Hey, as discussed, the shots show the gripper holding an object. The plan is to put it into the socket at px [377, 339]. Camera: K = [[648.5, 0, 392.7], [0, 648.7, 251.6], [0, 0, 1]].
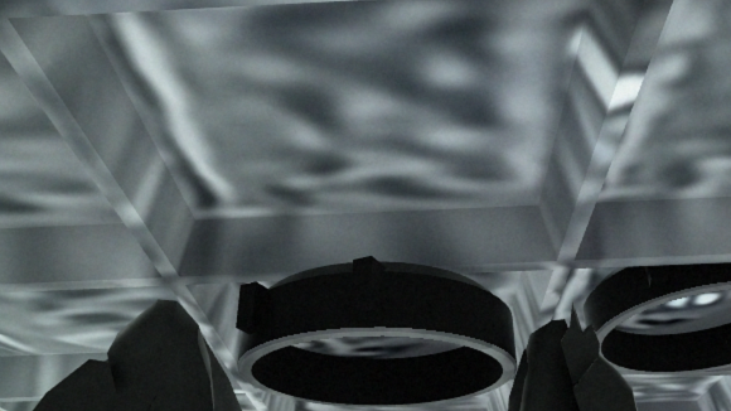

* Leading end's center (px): (378, 310)
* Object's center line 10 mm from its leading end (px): (377, 365)
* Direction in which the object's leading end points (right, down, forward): [0.00, -0.90, 0.44]
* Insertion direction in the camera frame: [-0.02, -0.85, 0.52]
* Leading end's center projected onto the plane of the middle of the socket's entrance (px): (377, 285)

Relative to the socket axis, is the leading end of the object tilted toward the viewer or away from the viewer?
Toward

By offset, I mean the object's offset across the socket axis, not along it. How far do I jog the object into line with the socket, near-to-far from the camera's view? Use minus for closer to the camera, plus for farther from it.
+24 mm
